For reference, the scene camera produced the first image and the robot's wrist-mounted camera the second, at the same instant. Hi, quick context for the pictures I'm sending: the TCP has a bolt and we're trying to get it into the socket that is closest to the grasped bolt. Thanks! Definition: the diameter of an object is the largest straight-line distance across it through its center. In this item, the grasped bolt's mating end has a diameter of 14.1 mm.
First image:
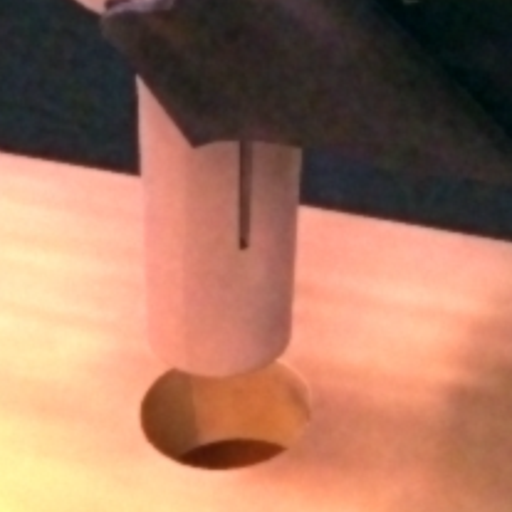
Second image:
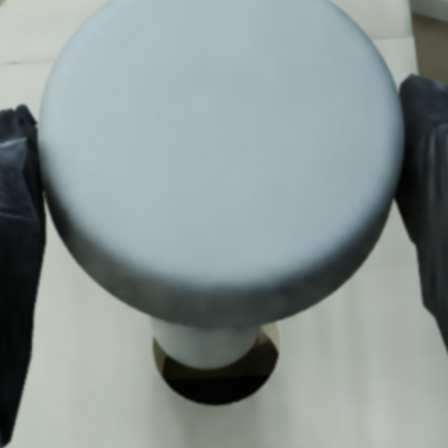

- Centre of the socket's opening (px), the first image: (225, 409)
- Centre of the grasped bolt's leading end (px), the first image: (218, 334)
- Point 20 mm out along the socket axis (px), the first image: (209, 253)
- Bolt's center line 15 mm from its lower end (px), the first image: (219, 207)
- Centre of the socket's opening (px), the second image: (216, 343)
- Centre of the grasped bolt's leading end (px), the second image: (205, 316)
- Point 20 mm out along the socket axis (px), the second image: (203, 282)
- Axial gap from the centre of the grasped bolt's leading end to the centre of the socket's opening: 10.3 mm
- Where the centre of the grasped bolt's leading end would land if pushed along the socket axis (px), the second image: (211, 346)
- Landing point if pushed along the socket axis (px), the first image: (226, 414)
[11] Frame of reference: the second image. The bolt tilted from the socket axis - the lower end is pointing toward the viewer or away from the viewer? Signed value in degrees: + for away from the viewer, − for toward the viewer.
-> +4.1
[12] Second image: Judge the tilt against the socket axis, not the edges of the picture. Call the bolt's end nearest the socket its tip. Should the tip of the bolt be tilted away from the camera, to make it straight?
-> No
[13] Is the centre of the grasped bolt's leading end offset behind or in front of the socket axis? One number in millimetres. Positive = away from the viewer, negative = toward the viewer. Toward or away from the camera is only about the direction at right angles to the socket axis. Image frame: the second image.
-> -0.2
